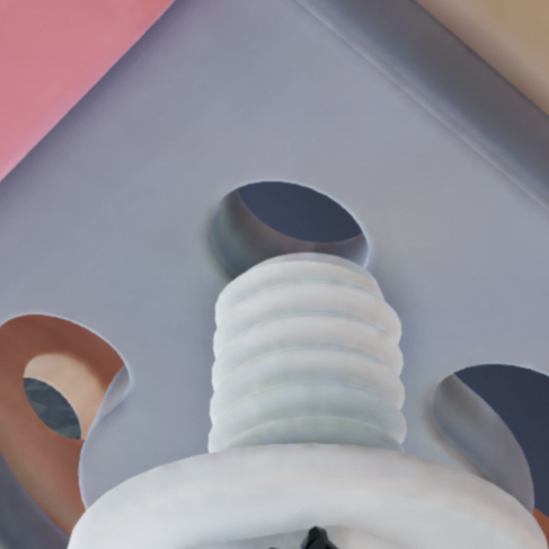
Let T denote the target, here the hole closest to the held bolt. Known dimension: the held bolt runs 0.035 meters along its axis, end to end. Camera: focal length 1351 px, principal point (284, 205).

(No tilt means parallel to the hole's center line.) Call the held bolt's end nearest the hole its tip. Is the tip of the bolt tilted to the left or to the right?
The tip is tilted to the left.
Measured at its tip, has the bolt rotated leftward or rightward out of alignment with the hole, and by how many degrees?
Leftward, 15°
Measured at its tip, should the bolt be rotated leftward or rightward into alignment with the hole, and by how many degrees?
Rightward, 15°
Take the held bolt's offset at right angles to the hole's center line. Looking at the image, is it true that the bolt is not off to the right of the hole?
No
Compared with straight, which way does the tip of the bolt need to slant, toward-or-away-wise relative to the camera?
Away from the camera
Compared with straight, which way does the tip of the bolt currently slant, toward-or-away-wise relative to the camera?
Toward the camera
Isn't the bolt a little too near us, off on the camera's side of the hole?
Yes
